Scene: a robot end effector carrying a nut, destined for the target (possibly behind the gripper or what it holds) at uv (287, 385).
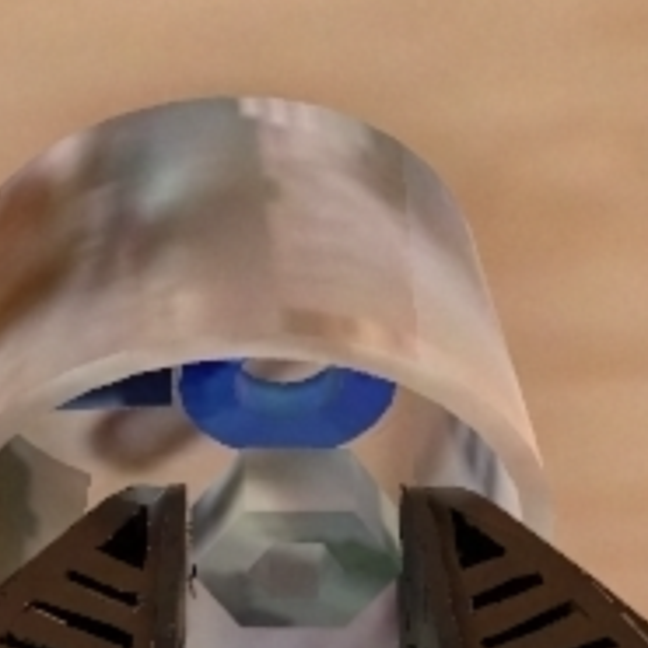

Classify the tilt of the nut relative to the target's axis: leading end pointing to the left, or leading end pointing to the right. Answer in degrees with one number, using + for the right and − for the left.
0.8
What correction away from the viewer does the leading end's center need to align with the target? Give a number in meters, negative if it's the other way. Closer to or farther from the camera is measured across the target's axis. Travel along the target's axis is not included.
0.009
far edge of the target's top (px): (292, 458)
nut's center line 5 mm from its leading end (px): (296, 571)
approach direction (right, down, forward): [-0.01, -0.67, 0.74]
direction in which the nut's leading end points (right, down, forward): [0.00, -0.66, 0.75]
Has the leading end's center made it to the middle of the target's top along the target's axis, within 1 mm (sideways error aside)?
no
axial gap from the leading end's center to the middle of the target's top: 0.019 m
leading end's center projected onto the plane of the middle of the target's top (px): (281, 297)
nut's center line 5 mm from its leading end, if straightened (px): (297, 571)
